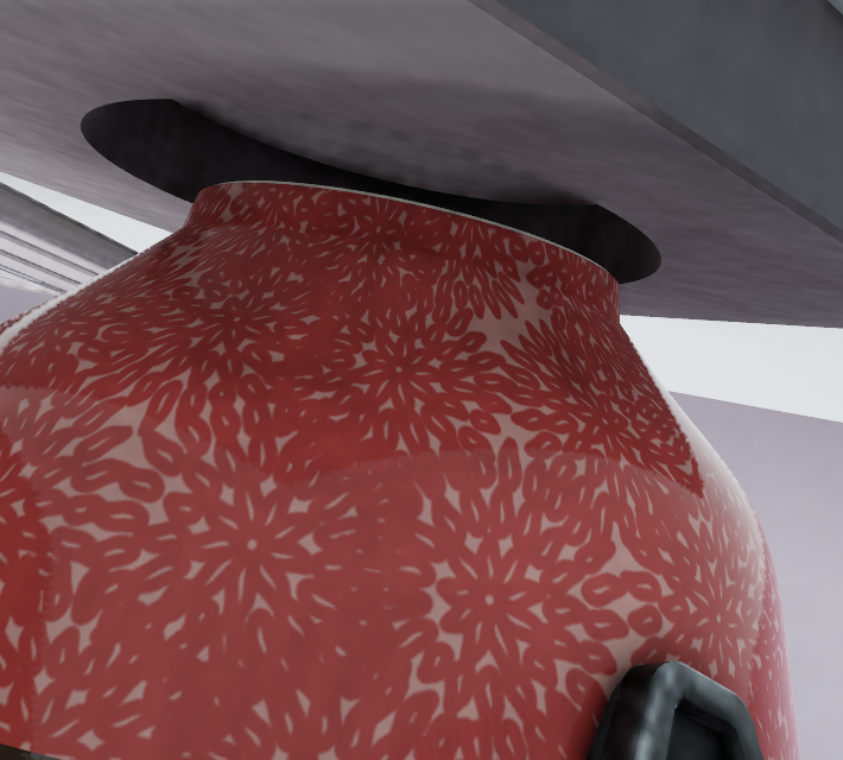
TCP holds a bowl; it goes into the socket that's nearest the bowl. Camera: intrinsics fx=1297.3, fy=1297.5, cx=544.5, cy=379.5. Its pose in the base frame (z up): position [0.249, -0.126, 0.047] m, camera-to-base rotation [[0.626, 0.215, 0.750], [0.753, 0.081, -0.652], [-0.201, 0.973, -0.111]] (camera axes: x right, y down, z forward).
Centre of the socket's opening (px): [377, 208]
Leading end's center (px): [411, 245]
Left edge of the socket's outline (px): [85, 139]
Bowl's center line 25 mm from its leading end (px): [370, 442]
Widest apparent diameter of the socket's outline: 595 px
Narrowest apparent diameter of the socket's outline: 128 px
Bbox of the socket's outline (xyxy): [80, 99, 660, 286]
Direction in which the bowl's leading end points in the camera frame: [0.19, -0.98, 0.10]

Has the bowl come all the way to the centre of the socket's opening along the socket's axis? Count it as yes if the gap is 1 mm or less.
No
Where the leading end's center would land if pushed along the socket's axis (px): [419, 210]

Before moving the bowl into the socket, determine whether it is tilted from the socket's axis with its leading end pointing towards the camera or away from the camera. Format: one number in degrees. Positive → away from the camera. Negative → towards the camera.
-1

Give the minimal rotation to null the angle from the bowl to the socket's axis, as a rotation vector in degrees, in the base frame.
[0, -1, 0]

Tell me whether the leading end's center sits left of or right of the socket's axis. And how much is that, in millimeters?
5.1 mm right

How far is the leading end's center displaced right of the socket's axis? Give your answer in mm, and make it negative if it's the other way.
5.1

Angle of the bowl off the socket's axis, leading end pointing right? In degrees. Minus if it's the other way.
-1

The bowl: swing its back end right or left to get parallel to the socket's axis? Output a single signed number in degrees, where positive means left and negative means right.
1

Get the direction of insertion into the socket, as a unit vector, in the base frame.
[0.00, 0.00, -1.00]

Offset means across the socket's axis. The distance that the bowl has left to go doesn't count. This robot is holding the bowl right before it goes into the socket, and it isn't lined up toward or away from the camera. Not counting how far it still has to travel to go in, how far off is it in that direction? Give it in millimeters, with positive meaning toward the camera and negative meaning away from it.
+4.9 mm

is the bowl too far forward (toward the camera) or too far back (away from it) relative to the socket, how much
too far forward, 4.9 mm

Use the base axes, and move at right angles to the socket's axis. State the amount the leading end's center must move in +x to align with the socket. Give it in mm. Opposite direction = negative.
-0.7
